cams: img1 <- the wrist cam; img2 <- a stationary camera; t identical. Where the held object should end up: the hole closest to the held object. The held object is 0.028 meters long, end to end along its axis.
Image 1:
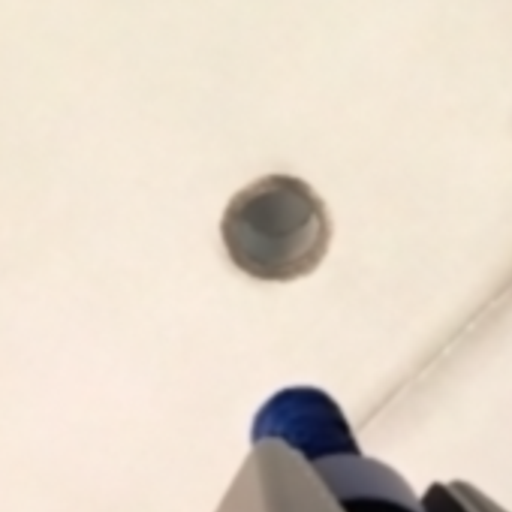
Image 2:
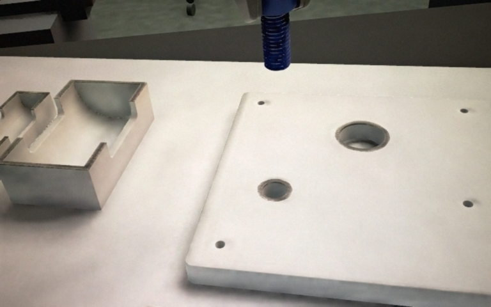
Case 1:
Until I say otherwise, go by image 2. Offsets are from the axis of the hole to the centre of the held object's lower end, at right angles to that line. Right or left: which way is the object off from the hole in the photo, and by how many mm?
Right, 2.8 mm
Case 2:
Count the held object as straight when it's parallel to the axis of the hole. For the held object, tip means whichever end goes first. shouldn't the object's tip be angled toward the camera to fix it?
yes
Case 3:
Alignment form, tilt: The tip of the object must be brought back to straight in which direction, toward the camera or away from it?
The tip must be brought back 9° toward the camera.
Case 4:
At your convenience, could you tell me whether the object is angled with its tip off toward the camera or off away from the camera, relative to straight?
Away
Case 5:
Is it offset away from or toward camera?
Toward
